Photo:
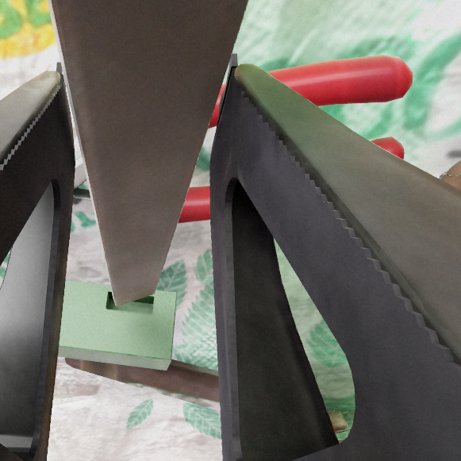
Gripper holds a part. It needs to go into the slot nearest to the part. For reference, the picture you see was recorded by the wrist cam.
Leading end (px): (134, 296)
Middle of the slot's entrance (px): (129, 302)
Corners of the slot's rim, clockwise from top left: (107, 291), (154, 296), (152, 314), (105, 308)
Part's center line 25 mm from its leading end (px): (134, 283)
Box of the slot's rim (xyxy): [105, 291, 154, 314]
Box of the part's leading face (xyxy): [113, 285, 155, 306]
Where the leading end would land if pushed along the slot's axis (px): (133, 314)
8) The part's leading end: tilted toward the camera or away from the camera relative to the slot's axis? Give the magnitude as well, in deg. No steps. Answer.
Away, 7°
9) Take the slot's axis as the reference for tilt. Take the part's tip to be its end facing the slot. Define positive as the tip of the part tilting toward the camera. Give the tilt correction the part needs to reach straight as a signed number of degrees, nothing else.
7
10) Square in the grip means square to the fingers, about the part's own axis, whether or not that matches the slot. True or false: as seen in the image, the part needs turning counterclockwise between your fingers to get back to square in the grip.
False
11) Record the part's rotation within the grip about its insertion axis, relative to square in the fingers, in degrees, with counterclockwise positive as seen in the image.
+19°
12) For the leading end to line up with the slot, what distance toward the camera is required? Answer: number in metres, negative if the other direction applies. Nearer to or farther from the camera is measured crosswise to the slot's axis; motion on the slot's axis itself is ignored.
-0.007
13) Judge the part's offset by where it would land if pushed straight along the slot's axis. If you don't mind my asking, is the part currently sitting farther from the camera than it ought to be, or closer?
closer
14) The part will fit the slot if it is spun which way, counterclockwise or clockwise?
clockwise
